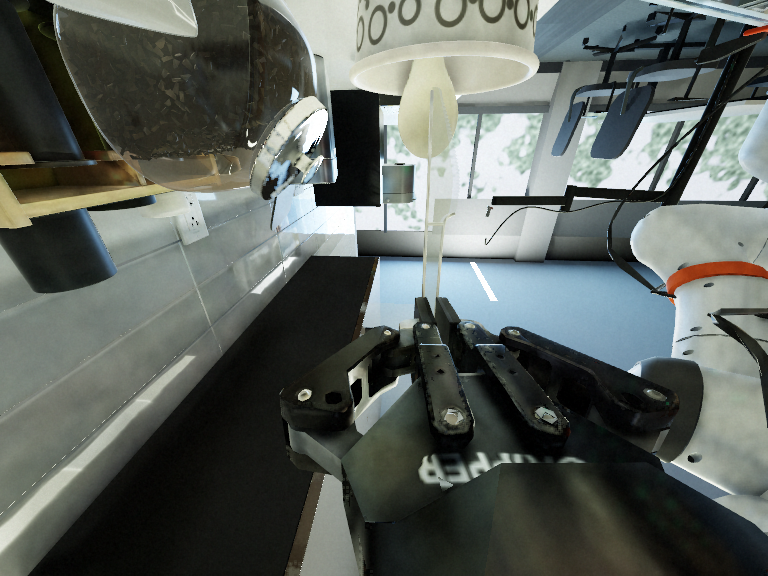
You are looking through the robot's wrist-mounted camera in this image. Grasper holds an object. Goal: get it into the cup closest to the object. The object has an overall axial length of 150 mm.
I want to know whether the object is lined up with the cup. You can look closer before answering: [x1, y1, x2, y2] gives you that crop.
[290, 0, 600, 310]
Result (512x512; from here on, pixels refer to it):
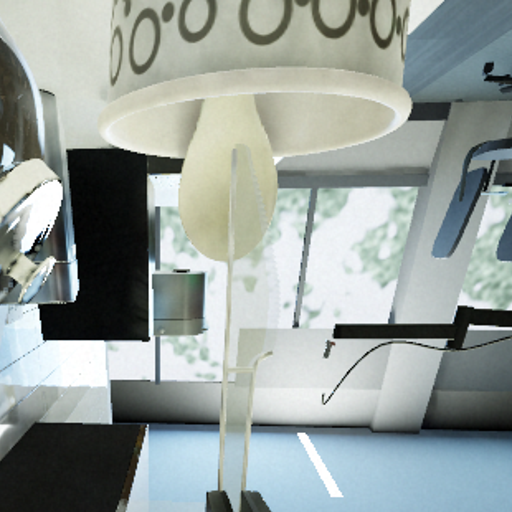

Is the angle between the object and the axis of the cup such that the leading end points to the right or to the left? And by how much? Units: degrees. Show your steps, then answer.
Leading end at (243, 143)
50 mm back along its center line: (233, 313)
If it were straight, that would be at (231, 312)
The difference has a component of 2.3 px to the right
At about 2.86 px/mm, that's 2.3 / 2.86 = 0.8 mm
Its tail end leans asin(0.8 / 50) = 1° that way, so its leading end points to the left
Final answer: left, 1°

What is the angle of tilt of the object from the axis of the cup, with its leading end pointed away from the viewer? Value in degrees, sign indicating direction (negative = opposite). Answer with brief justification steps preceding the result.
If it were straight, the object would be seen about 81° from end-on
It's seen about 68° from end-on
Its tail end leans 81 - 68 = 13° toward the viewer, so its leading end points away from the viewer
Final answer: 13
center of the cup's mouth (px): (244, 134)
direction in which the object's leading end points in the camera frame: [0.01, -0.96, -0.26]
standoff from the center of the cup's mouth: 1.5 mm
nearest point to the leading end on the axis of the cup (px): (243, 140)
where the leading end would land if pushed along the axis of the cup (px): (243, 137)
